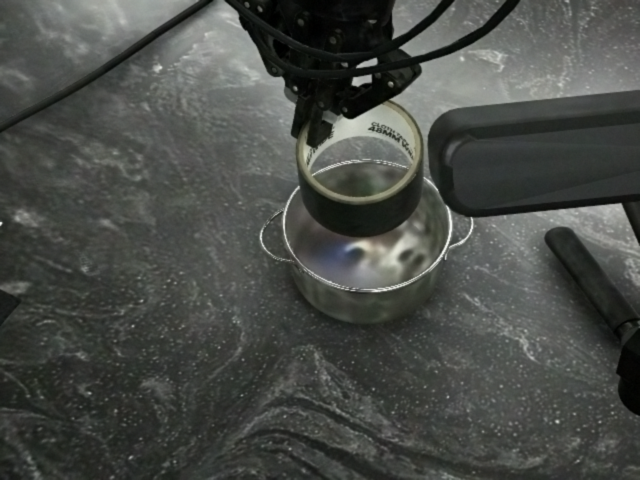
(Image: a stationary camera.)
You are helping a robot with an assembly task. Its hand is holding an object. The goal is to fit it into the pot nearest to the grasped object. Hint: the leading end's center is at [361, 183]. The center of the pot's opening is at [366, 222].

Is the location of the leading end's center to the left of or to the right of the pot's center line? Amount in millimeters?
Left, 4.4 mm
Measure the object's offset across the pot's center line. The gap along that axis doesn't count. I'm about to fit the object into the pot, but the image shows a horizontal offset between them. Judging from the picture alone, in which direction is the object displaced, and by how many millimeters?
Left, 4.4 mm.
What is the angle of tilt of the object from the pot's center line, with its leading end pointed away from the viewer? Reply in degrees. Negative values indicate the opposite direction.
12
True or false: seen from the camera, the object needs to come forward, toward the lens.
True
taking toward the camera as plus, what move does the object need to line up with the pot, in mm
+15.0 mm
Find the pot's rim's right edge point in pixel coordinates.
[448, 224]
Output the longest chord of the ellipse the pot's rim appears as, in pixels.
163 px
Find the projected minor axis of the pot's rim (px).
126 px
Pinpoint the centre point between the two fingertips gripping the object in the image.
[310, 134]
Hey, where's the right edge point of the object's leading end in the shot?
[423, 182]
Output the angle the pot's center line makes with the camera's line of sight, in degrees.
39°
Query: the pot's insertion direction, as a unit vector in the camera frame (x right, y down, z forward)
[0.01, 0.63, 0.78]
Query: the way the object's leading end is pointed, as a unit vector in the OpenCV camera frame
[0.06, 0.45, 0.89]
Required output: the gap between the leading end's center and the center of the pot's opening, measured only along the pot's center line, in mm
26.0 mm
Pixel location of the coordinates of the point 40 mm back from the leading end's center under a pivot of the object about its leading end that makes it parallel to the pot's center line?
[362, 144]
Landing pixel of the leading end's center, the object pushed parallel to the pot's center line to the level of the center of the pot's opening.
[361, 206]
